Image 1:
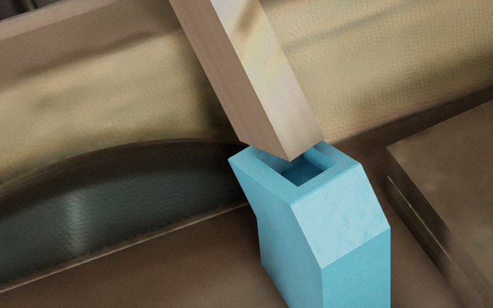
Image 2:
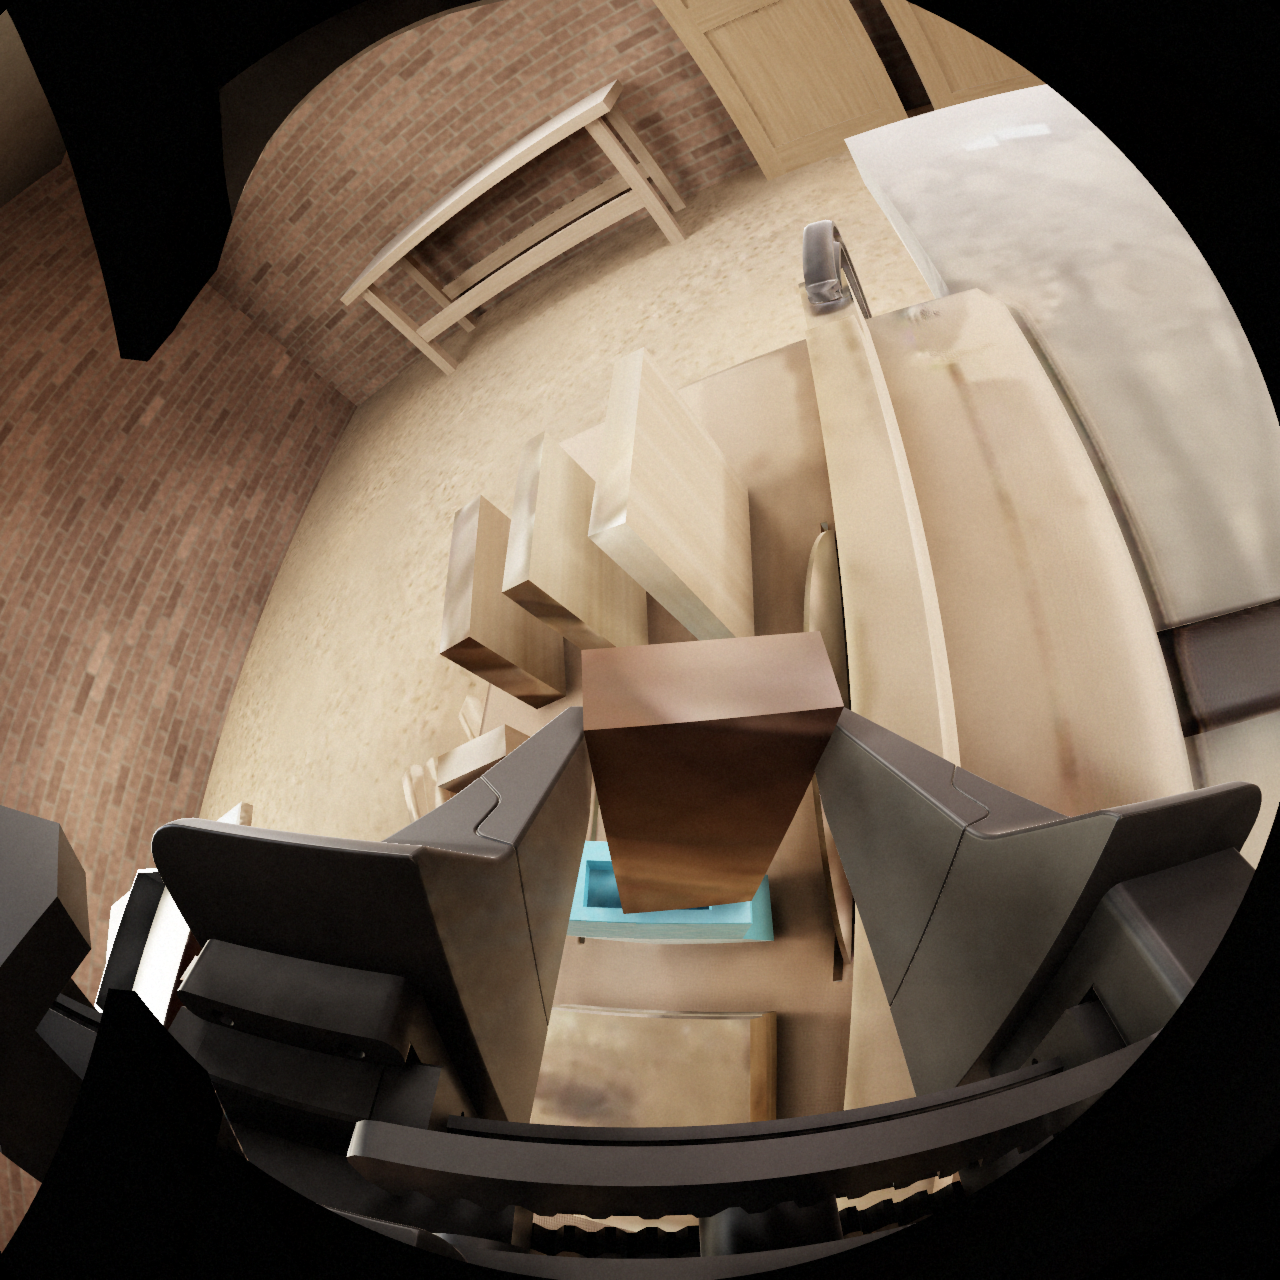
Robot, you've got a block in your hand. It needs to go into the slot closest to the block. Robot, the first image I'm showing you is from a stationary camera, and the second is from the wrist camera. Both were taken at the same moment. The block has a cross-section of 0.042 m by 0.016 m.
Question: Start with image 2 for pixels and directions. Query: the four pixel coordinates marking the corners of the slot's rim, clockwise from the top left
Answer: (586, 860), (711, 862), (711, 909), (583, 906)
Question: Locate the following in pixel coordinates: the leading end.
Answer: (685, 885)
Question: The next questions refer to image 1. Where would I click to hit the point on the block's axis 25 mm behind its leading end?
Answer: (253, 83)
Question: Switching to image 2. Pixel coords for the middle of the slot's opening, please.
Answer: (647, 885)
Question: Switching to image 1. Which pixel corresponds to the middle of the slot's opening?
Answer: (295, 160)
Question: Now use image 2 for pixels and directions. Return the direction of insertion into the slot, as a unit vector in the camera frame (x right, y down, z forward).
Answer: [0.03, 0.63, 0.78]
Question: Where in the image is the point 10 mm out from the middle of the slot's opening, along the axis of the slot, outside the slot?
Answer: (647, 877)
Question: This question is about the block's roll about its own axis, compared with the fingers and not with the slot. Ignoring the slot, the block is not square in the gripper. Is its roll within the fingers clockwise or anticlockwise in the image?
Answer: Anticlockwise
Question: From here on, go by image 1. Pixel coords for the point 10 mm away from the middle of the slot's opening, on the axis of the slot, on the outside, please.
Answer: (284, 137)
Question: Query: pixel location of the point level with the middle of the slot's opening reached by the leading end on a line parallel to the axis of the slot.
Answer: (286, 150)
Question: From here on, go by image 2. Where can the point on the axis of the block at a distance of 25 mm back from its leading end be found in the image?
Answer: (688, 862)
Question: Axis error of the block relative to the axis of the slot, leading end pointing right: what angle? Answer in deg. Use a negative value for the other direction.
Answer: 0.1
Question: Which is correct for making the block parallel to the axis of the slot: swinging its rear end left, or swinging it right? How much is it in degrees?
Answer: 0.1° right
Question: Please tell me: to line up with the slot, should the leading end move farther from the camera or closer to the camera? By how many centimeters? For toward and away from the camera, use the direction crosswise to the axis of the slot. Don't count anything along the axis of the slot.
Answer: 0.10 cm farther
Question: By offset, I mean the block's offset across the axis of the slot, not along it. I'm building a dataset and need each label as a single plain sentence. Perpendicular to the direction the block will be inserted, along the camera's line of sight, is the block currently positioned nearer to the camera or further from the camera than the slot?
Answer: It is positioned nearer to the camera.
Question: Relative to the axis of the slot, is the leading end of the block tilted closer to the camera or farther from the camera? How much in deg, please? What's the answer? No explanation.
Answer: 0.5° closer
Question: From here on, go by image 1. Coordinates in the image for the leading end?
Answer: (281, 139)
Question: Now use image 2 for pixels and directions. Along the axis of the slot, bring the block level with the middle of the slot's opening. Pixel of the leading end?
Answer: (684, 889)
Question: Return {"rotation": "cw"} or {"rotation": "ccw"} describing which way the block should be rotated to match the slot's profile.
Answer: {"rotation": "cw"}
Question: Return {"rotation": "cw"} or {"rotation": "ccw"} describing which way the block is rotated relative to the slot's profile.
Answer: {"rotation": "ccw"}
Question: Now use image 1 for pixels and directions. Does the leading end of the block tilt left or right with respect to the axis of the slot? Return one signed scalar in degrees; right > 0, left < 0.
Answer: 0.5
